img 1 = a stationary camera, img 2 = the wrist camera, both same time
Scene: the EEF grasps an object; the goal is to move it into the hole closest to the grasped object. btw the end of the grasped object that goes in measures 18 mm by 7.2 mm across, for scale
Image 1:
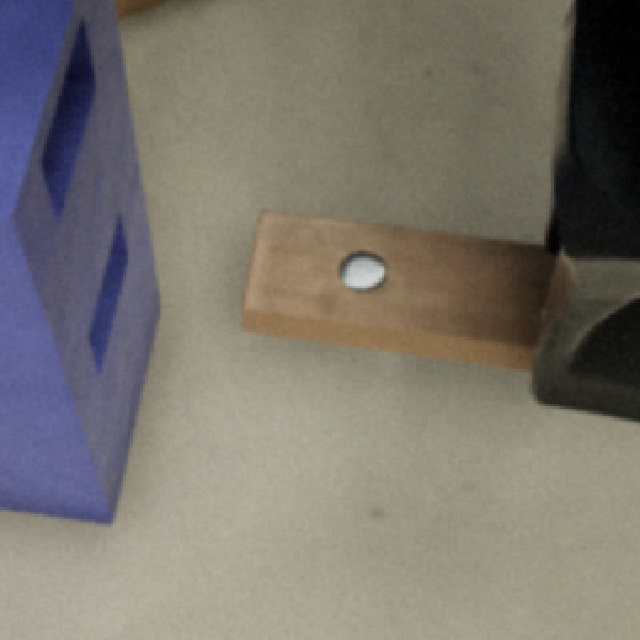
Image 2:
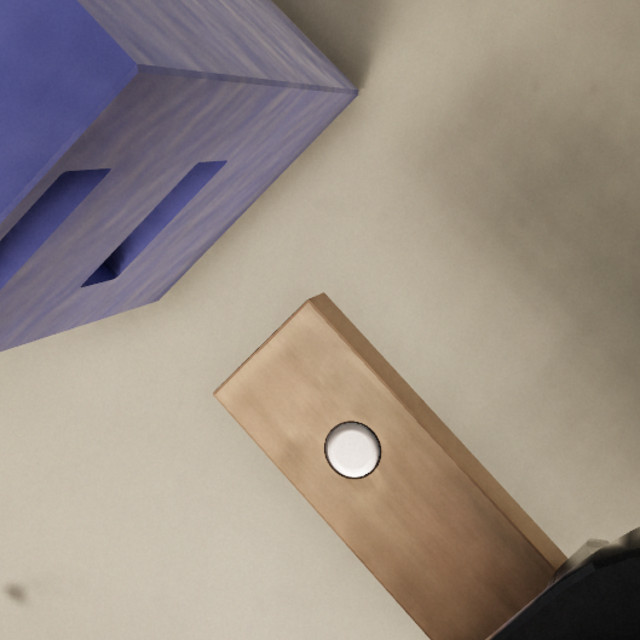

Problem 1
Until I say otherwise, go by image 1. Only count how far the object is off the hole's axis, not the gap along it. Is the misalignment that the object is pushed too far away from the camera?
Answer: No
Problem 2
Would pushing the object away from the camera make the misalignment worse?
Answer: No
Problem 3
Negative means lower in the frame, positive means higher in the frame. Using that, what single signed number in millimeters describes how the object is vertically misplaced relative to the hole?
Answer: +6.7 mm
